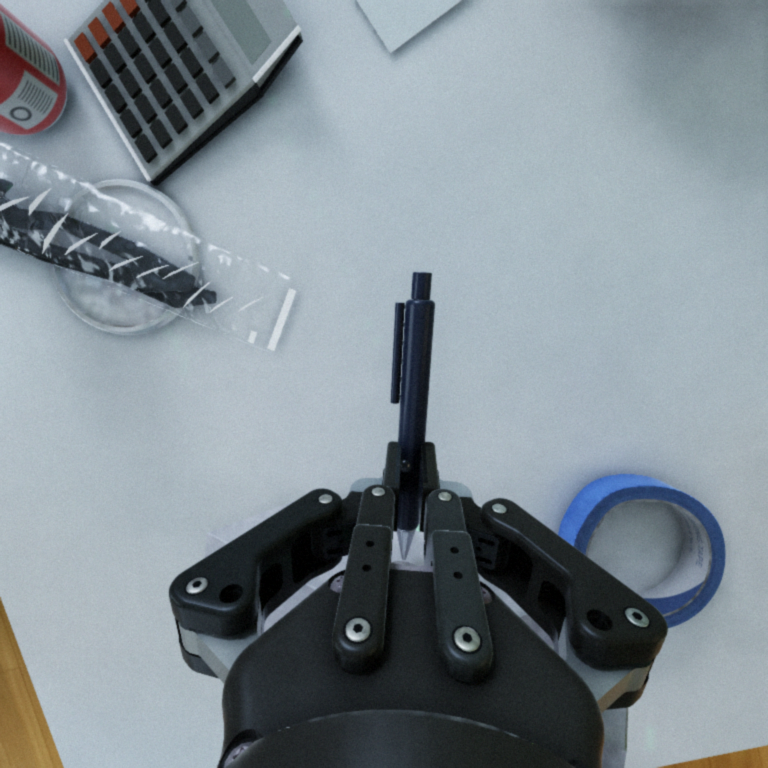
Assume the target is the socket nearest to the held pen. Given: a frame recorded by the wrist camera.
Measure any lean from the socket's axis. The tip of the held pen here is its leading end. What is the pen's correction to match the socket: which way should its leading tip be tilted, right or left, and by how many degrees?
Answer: Left, 2 degrees

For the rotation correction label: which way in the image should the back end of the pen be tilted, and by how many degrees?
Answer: Right, 2°

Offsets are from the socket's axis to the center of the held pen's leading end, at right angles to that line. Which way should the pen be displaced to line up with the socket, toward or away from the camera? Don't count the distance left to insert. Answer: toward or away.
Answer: toward

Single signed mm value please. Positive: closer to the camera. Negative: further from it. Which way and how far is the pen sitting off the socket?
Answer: -3

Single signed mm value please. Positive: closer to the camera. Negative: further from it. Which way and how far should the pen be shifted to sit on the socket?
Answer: 3

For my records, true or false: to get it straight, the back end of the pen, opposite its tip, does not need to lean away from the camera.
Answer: False

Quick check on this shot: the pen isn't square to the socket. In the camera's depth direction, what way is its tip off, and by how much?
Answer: Away from the camera, 10°
